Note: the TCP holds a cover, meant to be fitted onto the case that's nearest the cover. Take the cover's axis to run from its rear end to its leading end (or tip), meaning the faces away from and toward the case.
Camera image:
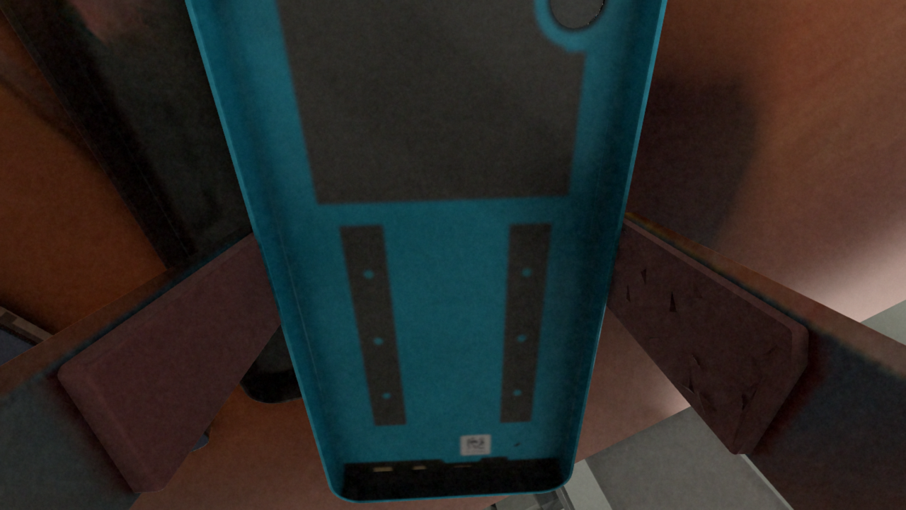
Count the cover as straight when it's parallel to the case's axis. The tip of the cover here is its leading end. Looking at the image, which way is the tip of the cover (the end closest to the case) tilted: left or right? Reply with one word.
right
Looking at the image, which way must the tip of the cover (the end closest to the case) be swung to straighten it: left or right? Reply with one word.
left
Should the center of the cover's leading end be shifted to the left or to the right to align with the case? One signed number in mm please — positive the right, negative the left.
-32
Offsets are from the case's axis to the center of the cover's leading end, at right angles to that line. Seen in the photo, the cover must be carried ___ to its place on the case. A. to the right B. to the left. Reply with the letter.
B
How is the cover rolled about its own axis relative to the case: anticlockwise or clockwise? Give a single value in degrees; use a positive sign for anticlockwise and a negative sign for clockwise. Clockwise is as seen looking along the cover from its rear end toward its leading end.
1
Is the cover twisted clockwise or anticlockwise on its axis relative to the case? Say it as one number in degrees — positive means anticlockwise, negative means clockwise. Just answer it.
1
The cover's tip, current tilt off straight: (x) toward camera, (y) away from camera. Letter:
y
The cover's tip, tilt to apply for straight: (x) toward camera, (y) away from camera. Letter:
x
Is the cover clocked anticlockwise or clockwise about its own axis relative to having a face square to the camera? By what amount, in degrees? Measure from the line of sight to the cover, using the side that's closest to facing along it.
Anticlockwise, 1°
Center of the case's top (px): (312, 219)
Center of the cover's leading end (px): (442, 261)
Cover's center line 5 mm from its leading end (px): (442, 270)
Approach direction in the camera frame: [-0.27, -0.58, 0.77]
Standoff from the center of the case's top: 28 mm
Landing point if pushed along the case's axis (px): (420, 206)
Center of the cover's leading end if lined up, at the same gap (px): (305, 282)
